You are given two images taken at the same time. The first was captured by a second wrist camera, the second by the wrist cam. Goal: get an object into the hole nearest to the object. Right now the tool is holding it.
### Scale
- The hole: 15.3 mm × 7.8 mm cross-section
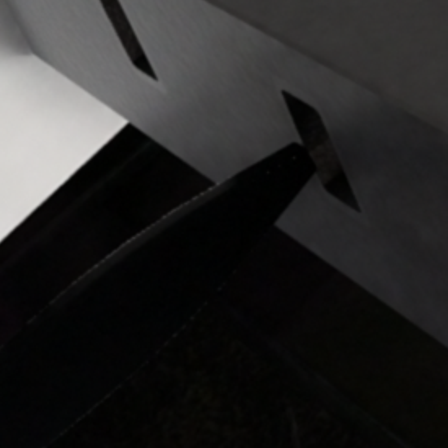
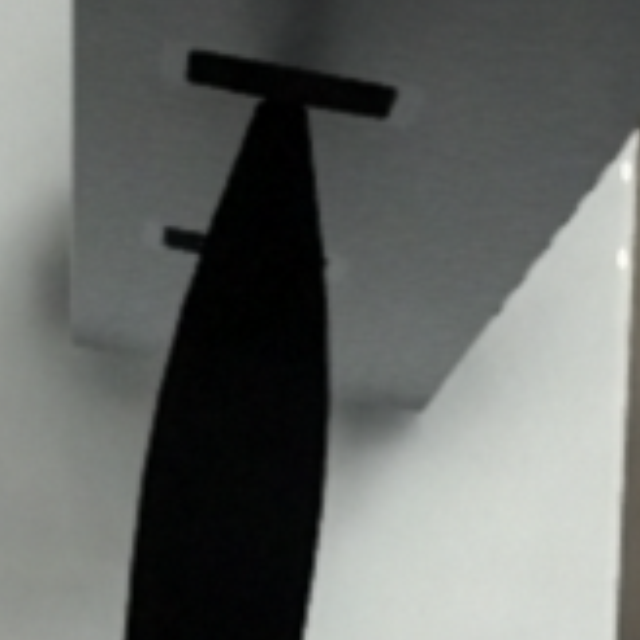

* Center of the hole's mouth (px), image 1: x=320, y=151
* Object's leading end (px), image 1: x=307, y=154
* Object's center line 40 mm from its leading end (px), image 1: x=28, y=397
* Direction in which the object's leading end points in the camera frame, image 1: [0.75, -0.64, 0.17]
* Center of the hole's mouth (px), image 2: x=290, y=85
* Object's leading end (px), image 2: x=281, y=105
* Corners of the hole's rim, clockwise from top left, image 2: x=188, y=47, x=401, y=87, x=387, y=122, x=183, y=83
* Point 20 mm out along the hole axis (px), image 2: x=237, y=354
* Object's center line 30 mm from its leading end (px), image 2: x=234, y=513
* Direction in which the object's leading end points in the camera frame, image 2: [0.12, -0.99, 0.05]
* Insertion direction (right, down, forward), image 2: [0.20, -0.98, 0.04]
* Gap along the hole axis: 1.4 mm
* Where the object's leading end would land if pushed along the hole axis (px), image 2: x=284, y=87
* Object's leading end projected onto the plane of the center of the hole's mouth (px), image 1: x=316, y=147
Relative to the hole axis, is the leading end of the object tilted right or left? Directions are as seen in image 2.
Left
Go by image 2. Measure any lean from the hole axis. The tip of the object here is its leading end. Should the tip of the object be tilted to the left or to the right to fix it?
The tip should be tilted to the right.
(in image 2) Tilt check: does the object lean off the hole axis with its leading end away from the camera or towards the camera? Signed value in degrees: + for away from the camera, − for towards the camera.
+1
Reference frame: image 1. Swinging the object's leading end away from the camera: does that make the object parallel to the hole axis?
Yes
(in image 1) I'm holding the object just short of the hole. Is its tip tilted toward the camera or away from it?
Toward the camera.
